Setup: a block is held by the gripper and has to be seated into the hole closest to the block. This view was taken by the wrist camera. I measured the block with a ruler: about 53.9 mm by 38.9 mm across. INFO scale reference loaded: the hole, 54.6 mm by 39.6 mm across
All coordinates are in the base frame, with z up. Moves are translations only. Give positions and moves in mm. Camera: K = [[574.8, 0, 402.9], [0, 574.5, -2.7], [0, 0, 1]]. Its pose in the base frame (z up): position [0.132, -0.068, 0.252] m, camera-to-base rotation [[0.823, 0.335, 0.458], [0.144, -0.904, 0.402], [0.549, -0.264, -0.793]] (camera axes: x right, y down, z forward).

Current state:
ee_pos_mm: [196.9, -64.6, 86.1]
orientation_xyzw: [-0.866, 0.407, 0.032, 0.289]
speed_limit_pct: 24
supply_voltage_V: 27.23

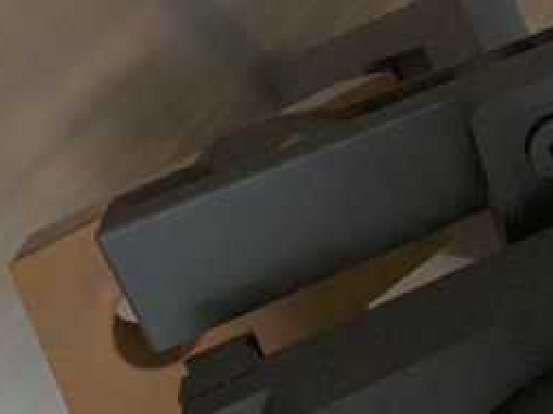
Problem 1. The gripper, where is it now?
[196.9, -64.6, 86.1]
